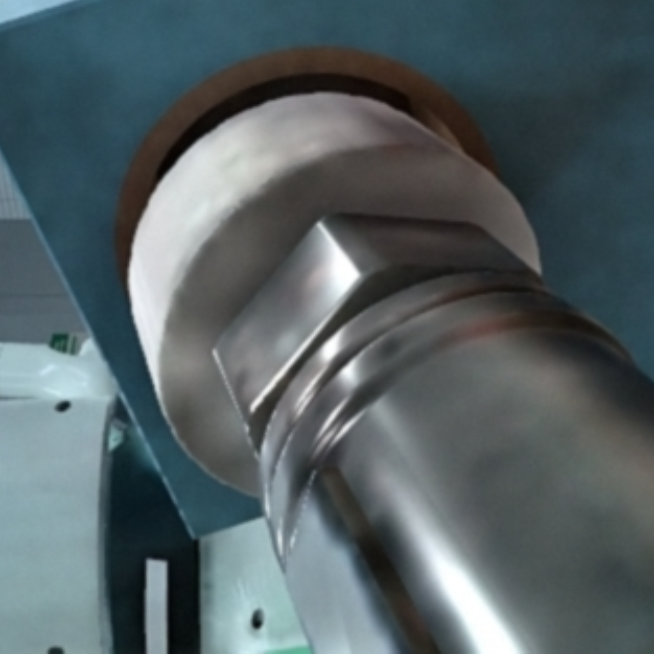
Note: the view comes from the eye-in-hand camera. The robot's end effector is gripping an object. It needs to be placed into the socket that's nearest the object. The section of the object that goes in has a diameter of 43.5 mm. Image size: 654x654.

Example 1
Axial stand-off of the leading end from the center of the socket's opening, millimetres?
6.9 mm
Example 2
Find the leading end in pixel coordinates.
(308, 264)
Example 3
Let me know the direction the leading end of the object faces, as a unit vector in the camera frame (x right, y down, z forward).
[-0.37, -0.43, 0.83]
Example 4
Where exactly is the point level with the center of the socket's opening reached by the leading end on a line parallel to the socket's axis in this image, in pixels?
(302, 241)
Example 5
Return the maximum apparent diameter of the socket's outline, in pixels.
344 px
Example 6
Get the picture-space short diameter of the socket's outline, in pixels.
309 px
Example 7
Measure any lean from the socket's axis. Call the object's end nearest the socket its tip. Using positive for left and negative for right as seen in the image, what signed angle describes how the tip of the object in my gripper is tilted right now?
11°
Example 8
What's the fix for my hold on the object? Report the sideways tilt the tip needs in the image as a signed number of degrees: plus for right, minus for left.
11°
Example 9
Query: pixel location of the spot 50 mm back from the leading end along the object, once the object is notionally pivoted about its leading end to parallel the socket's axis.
(394, 580)
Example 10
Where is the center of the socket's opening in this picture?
(316, 243)
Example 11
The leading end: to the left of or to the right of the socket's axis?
Left
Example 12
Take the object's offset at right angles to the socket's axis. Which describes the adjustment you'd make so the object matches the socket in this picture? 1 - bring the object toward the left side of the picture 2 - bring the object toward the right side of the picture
2
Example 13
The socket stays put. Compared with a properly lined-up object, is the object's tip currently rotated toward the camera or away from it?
The tip is rotated 5° toward the camera.
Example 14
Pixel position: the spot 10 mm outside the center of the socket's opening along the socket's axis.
(327, 278)
